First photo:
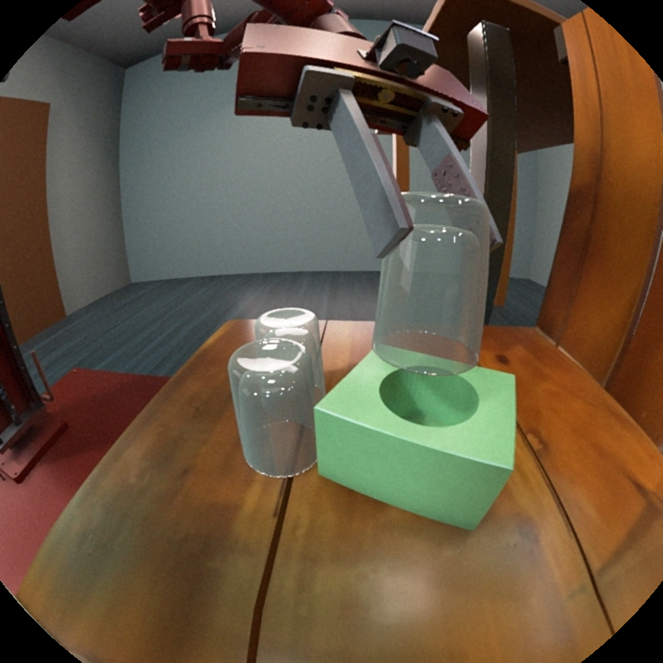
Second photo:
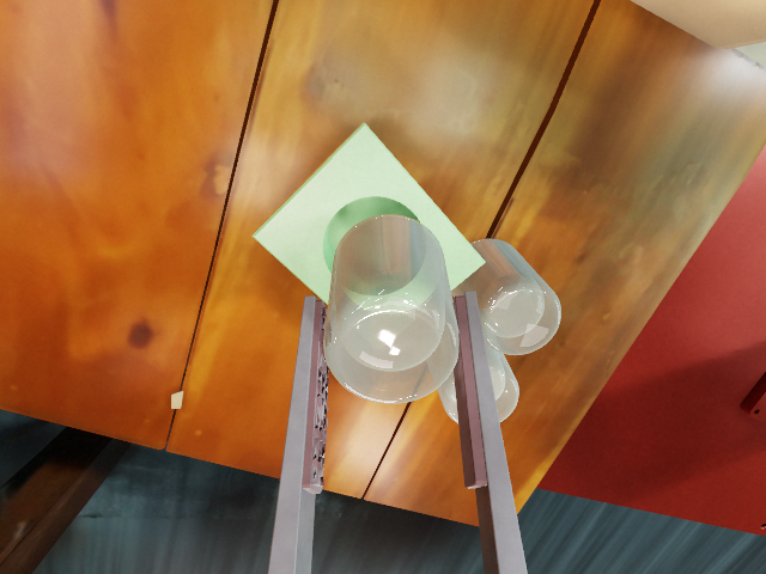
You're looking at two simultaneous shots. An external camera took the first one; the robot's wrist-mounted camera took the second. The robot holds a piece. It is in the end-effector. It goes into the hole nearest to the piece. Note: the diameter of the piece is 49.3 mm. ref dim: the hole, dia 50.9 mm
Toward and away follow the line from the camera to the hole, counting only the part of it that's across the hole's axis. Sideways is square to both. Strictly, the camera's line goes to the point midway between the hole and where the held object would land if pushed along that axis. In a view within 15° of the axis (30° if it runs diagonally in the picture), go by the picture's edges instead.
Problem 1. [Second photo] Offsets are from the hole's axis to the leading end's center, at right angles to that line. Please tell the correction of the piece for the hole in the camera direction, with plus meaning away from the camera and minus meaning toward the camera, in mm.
-3 mm
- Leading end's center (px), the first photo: [425, 350]

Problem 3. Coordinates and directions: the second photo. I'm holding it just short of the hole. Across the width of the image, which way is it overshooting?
To the right.

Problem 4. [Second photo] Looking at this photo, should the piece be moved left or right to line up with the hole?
It should be moved left.
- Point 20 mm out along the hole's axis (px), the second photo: [376, 261]
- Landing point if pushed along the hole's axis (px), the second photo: [385, 252]
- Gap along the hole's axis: 23 mm
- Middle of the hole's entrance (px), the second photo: [374, 248]

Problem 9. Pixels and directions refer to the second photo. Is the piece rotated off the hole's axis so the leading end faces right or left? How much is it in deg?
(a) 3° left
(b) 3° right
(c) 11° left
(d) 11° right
b

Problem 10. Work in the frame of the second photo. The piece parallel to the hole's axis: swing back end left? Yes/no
No

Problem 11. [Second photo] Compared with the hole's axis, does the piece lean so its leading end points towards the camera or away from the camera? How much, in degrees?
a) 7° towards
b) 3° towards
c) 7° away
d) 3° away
b
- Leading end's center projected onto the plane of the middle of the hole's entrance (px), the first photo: [418, 392]
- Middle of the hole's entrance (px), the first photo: [429, 392]
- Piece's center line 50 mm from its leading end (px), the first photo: [437, 237]
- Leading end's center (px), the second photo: [388, 268]
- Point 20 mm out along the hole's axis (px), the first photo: [436, 356]
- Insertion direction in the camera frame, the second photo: [-0.05, -0.38, 0.92]
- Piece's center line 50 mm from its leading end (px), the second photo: [390, 327]
